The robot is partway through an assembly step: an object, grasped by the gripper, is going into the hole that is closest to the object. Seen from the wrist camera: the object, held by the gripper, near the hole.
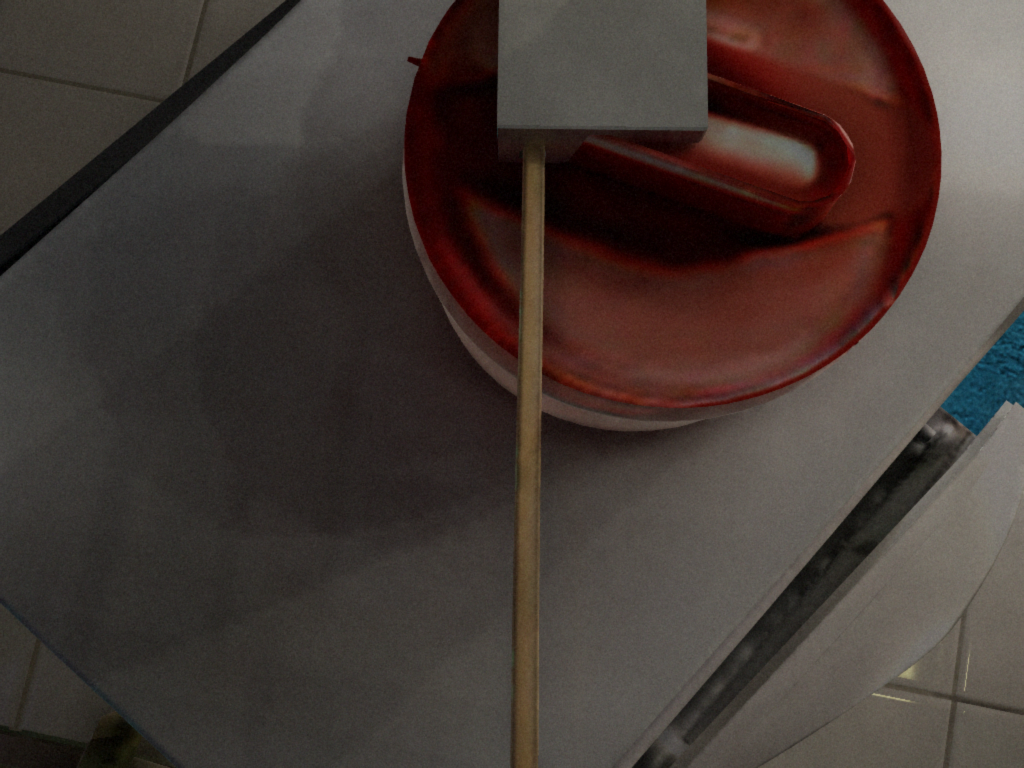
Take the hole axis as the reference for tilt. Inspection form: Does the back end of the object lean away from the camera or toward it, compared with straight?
The back end leans 8° toward the camera.
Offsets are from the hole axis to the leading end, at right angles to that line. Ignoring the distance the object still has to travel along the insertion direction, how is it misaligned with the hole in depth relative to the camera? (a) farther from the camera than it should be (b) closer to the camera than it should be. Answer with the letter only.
b
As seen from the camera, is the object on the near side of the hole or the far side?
near
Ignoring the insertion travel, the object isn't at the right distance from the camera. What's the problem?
It's too close to the camera.
